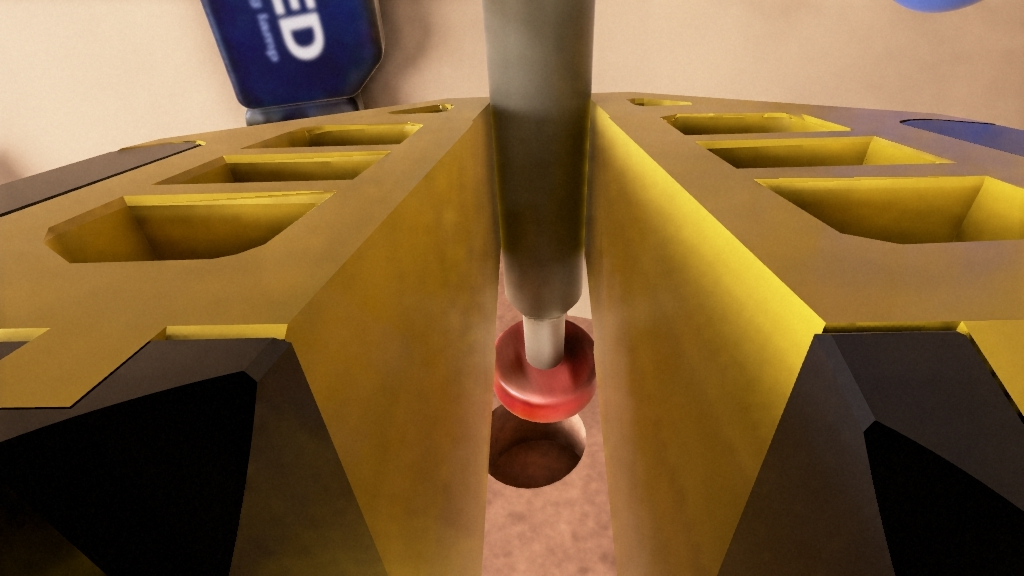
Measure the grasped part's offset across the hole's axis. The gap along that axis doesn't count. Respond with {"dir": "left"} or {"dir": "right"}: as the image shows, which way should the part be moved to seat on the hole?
{"dir": "left"}
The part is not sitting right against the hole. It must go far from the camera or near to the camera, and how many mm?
Far from the camera, by 3.5 mm.
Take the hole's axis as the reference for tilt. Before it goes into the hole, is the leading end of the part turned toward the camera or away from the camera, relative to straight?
away
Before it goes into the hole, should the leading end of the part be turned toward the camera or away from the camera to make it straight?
toward
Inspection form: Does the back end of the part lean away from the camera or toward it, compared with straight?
The back end leans 5° toward the camera.
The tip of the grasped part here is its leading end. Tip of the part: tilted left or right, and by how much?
Left by 4°
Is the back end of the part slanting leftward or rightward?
It slants rightward.
